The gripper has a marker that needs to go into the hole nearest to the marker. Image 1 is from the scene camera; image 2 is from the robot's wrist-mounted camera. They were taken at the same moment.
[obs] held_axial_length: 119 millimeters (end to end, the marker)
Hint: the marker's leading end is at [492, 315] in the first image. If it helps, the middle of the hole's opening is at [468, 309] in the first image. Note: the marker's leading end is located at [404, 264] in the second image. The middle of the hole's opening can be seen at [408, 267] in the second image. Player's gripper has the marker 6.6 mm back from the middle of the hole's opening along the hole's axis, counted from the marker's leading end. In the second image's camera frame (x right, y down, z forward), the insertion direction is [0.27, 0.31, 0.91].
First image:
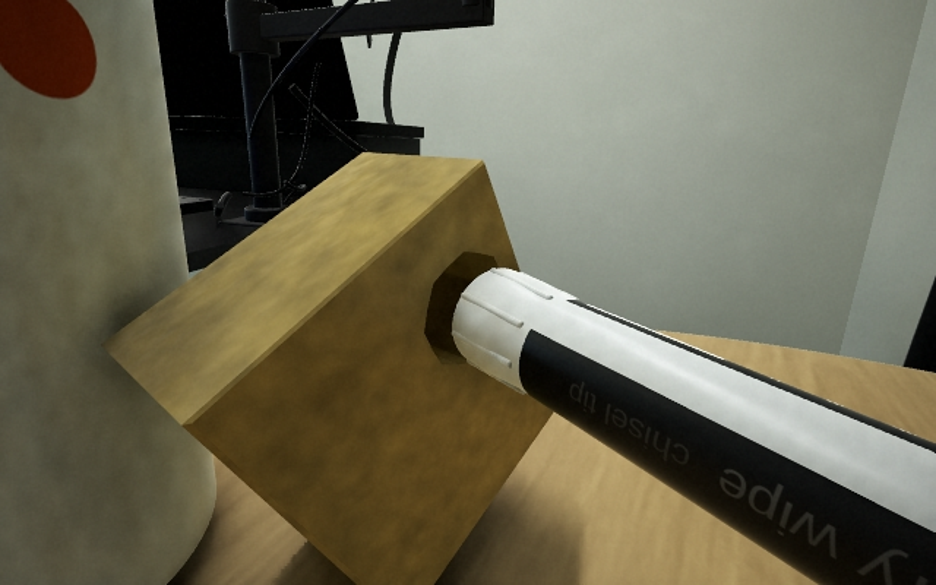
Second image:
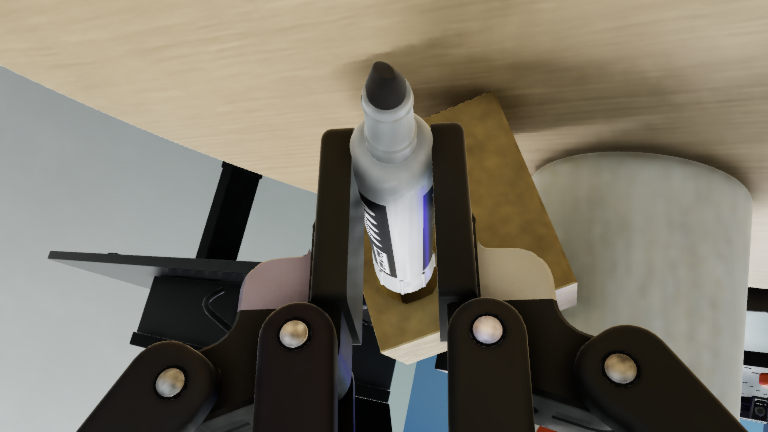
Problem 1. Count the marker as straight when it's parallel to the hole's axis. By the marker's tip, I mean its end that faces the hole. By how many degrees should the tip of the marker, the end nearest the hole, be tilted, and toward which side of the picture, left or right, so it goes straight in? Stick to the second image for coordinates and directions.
12° to the right
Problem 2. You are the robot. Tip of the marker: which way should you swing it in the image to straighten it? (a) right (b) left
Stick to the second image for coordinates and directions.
a
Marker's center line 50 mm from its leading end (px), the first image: [758, 454]
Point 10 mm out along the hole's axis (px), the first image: [508, 321]
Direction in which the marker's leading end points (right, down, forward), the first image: [-0.58, -0.29, 0.77]
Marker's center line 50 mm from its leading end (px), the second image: [399, 215]
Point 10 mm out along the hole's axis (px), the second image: [401, 260]
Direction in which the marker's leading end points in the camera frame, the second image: [0.05, 0.32, 0.95]
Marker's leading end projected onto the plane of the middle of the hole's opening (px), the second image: [409, 269]
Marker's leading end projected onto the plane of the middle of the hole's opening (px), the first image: [467, 307]
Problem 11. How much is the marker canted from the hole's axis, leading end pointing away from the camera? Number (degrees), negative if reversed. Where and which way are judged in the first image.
10
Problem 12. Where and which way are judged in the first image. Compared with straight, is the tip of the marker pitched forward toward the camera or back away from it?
The tip is pitched back away from the camera.
